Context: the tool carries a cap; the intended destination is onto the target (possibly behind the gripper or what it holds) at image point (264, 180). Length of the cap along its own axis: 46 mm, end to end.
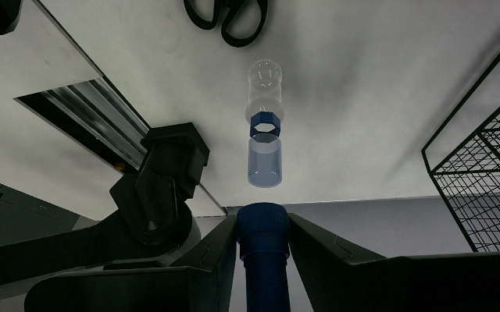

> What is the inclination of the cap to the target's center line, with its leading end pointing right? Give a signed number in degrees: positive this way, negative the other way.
-4.6
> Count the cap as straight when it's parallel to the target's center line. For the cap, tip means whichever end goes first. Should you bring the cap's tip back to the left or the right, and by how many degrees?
The right, 4.6°
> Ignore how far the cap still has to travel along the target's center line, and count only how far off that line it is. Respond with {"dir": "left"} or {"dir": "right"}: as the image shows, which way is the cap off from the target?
{"dir": "left"}
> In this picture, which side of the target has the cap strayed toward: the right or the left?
It has strayed toward the left.
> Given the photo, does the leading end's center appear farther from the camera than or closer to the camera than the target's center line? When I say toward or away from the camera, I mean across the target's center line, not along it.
Farther
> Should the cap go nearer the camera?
Yes
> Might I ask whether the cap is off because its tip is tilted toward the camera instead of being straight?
No
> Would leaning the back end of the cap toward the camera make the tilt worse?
Yes
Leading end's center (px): (261,214)
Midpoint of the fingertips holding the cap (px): (257,223)
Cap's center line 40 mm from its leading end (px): (268,306)
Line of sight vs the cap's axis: 64.6 degrees
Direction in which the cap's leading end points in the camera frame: [-0.03, -0.74, 0.67]
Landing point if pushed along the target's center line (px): (261,183)
